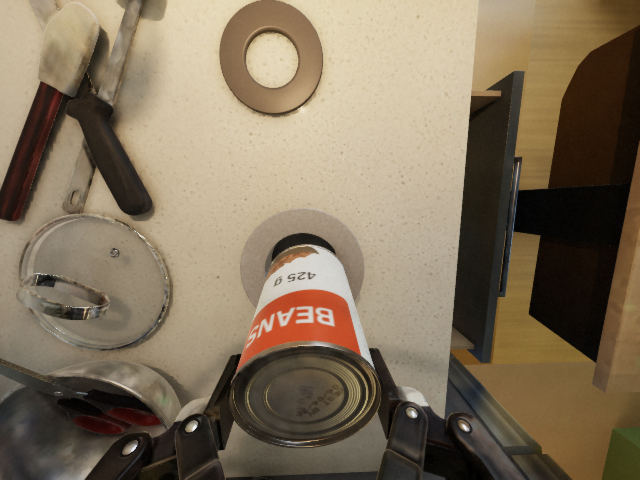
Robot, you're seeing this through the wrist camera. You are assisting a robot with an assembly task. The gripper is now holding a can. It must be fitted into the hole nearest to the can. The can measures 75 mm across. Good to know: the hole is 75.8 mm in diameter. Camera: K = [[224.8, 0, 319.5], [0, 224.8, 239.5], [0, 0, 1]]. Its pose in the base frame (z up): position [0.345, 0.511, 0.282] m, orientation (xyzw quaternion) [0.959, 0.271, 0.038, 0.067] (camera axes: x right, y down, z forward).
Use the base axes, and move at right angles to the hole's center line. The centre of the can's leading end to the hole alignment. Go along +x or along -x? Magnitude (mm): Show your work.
Move right ≈ -4.8 mm, along [0.90, 0.43, 0.00]
Move to the far side ≈ -5.5 mm, along [0.43, -0.90, 0.00]
x: -4.8 × 0.9 + -5.5 × 0.43 = -6.7 mm
=> -x, 6.7 mm

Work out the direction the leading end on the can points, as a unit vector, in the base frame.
[-0.13, 0.19, -0.97]

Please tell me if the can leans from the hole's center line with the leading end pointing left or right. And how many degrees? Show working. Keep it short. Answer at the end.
Leading end at [306, 280]
50 mm back along its center line: [306, 316]
If it were straight, that would be at [305, 302]
The difference has a component of 2.7 px right
At about 1.36 px/mm, that's 2.7 / 1.36 = 2.0 mm
Its rear end leans asin(2.0 / 50) = 2° that way, so its leading end points left
=> Left, 2°

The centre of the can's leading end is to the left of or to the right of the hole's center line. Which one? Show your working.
Leading end at [306, 280], hole at [302, 270]
Gap along the axis ≈ 12.5 mm
Pushed straight in, it lands at [307, 276]
Its miss has a component of 4.8 px right
Scale that way ≈ 1.0 px/mm
Offset = 4.8 / 1.0 = 4.8 mm
=> Right

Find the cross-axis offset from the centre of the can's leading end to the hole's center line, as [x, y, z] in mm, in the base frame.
[-6.8, 2.9, 0.0]

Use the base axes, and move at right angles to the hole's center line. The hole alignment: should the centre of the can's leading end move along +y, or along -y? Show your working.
Move right ≈ -4.8 mm, along [0.90, 0.43, 0.00]
Move to the far side ≈ -5.5 mm, along [0.43, -0.90, 0.00]
y: -4.8 × 0.43 + -5.5 × -0.9 = 2.9 mm
=> +y

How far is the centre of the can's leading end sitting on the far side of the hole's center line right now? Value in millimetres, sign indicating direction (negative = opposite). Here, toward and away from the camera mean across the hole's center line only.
+5.5

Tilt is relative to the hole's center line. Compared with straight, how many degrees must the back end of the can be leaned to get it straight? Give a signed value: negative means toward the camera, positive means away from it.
-13°

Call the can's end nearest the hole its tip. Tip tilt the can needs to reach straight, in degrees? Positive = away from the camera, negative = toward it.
+13°

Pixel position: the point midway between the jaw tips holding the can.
[306, 353]

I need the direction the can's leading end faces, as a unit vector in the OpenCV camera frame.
[-0.05, -0.37, 0.93]

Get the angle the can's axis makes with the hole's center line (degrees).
13°
